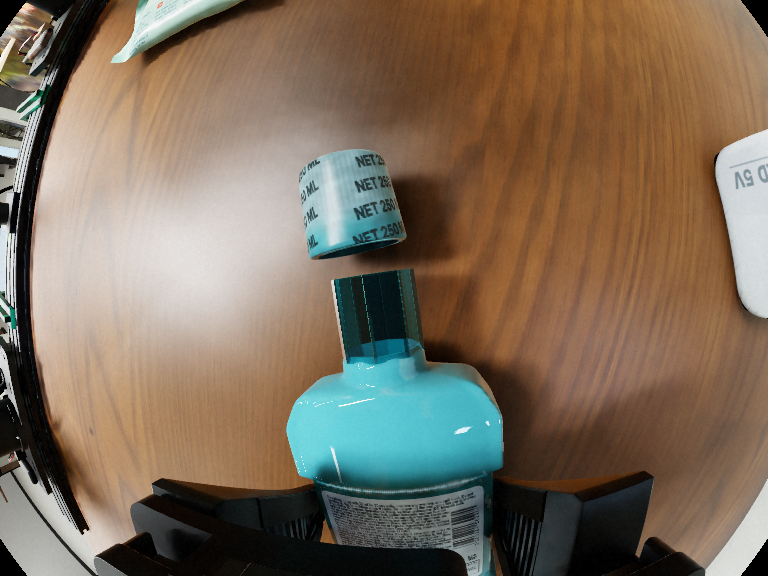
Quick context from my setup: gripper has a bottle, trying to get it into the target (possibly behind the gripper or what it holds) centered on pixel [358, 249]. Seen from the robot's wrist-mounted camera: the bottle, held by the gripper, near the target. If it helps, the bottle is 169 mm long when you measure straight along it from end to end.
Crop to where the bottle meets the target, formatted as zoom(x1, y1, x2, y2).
zoom(170, 180, 550, 560)
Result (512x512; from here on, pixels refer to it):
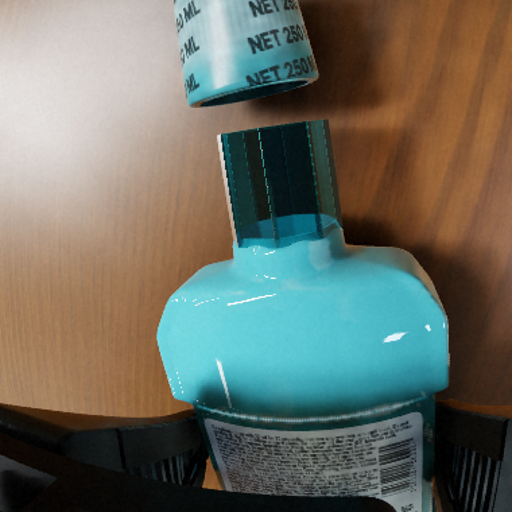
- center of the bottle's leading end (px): [271, 127]
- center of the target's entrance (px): [253, 93]
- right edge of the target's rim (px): [308, 81]
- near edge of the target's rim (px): [251, 87]
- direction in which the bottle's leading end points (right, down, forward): [-0.15, -0.99, -0.03]
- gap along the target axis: 9.0 mm
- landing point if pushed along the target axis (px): [263, 90]
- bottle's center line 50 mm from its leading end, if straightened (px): [313, 317]
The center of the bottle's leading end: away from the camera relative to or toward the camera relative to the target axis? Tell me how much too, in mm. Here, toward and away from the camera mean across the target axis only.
Unclear from this view: probably between 7.0 mm toward and 8.0 mm away. A closer look or another angle would help.
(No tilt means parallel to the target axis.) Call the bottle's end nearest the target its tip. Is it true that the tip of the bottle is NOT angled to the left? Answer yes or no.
yes
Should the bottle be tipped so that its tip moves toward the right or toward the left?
Its tip should move toward the left.
